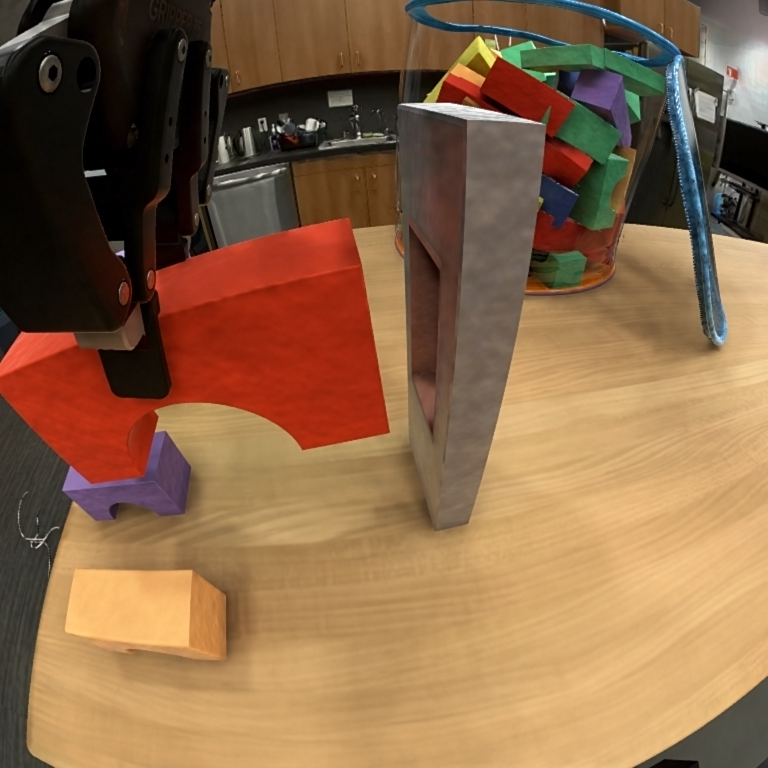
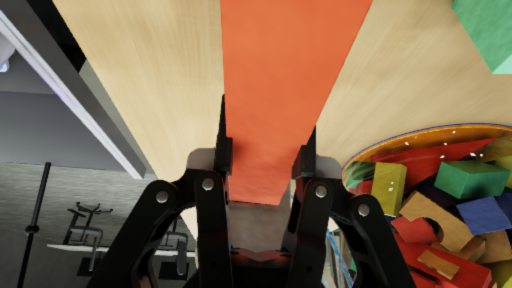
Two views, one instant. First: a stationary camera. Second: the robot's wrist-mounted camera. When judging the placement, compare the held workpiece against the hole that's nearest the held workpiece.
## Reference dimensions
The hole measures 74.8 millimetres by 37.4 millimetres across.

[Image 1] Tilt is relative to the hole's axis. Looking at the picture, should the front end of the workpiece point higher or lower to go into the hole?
lower

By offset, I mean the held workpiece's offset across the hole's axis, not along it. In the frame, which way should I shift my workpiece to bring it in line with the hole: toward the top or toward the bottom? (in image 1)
bottom

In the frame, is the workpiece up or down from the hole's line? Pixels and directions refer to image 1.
It's up from the line in the frame.

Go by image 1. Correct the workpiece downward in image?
Yes

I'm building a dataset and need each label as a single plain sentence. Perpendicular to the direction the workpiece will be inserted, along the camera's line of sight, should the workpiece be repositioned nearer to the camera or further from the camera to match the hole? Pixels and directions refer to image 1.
It should be repositioned further from the camera.

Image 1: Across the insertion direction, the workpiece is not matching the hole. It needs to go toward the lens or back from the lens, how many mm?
Back from the lens, 4.1 mm.

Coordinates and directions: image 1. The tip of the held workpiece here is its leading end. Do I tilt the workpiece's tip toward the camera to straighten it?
No.

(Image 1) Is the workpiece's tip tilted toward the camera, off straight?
Yes.
